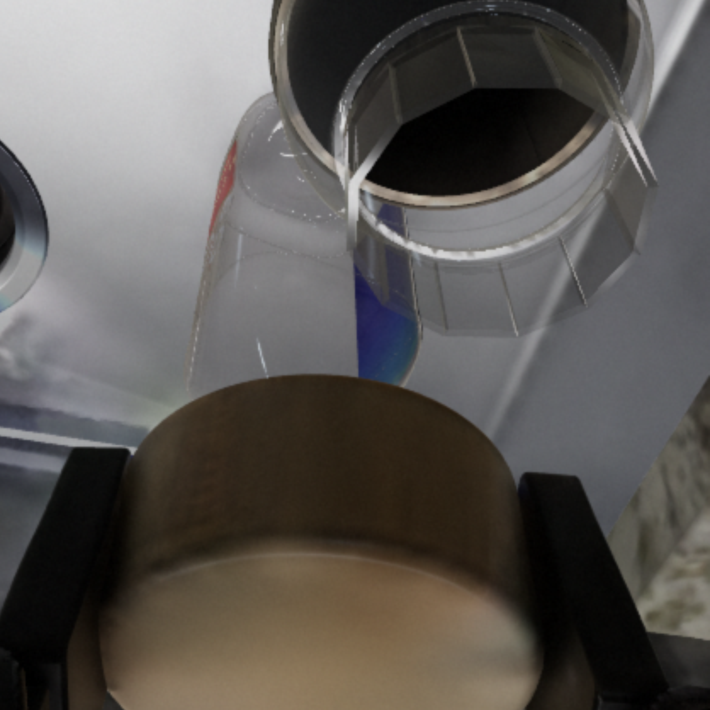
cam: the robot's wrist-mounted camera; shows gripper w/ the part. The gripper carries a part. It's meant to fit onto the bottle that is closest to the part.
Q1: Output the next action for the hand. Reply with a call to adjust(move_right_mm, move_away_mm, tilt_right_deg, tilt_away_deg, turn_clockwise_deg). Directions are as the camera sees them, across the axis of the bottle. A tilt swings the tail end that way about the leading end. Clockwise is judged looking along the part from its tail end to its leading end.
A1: adjust(28.5, -18.6, 1, -4, 0)
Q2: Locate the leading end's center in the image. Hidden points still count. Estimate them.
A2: x=318, y=511
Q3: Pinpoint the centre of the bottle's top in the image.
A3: x=498, y=219
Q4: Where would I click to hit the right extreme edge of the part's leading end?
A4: x=517, y=497
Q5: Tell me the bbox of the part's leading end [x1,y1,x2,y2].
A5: [123, 370, 516, 620]
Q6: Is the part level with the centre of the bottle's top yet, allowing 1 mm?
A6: no
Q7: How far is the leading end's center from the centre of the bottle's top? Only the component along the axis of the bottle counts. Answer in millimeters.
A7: 34.8 mm
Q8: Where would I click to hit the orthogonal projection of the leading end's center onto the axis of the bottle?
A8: x=543, y=379
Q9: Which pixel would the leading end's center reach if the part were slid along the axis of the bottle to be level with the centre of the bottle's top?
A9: x=319, y=341
